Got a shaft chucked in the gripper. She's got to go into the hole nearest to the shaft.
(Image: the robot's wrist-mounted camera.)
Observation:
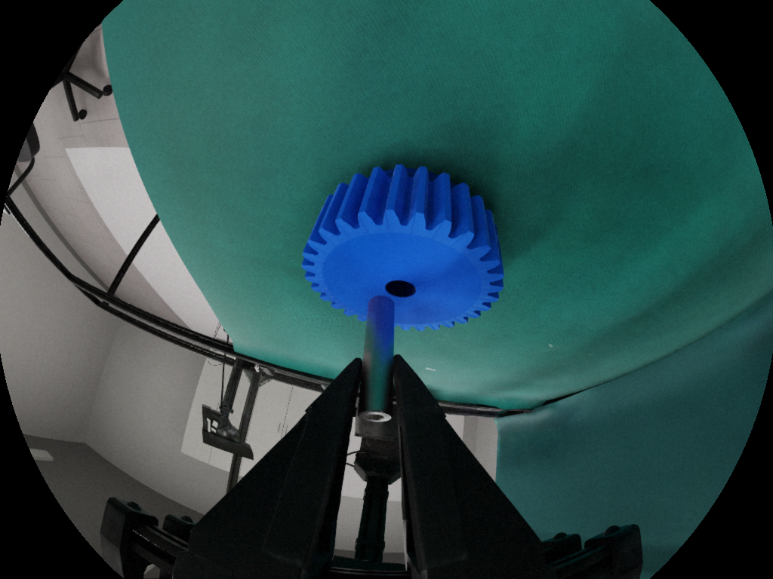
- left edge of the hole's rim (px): (386, 287)
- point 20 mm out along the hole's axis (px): (395, 327)
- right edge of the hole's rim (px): (414, 291)
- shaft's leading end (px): (381, 304)
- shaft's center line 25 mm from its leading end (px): (378, 350)
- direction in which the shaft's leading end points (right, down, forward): [0.03, -0.70, 0.72]
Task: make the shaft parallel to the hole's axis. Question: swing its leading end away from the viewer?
no
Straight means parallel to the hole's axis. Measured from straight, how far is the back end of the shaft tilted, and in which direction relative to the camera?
14.1°, toward the camera
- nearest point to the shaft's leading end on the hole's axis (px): (398, 307)
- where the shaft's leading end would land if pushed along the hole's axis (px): (384, 286)
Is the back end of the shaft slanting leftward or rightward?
It slants rightward.
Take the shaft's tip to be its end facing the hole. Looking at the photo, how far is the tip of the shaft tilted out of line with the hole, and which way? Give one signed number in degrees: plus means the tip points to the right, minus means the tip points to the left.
-5.2°
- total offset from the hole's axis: 7.8 mm
